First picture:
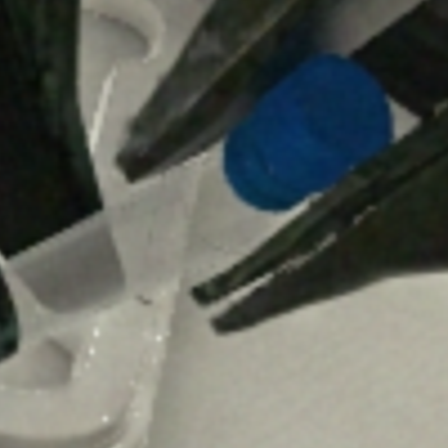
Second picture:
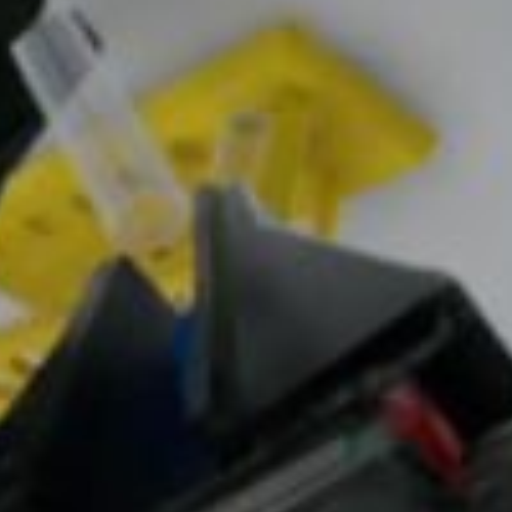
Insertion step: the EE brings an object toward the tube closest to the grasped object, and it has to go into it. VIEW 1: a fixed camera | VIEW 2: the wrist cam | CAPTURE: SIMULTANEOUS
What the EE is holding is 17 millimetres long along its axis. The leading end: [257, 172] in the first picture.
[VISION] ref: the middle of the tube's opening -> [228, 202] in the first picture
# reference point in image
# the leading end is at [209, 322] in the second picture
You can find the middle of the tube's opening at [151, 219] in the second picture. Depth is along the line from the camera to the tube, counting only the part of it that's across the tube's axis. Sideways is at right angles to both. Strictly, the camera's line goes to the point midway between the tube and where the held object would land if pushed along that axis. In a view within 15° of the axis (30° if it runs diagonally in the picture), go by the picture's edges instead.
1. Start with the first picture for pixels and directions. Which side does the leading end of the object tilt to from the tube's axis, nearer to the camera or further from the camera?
Nearer
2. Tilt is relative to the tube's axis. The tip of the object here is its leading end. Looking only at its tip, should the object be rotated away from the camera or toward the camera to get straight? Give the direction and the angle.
Away from the camera, 6°
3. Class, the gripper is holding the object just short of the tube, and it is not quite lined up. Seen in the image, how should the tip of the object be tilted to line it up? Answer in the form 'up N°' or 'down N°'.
up 7°
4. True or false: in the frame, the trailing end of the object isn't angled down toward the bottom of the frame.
True
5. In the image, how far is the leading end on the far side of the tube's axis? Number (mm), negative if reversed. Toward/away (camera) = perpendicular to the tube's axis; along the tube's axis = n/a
-6
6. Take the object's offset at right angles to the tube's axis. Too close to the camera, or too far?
Too close.
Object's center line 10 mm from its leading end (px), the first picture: [308, 134]
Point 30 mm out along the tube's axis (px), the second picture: [247, 378]
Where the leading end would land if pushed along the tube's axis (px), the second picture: [163, 245]
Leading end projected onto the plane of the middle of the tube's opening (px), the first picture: [185, 207]
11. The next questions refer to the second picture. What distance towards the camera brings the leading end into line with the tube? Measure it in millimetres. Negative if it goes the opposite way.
6
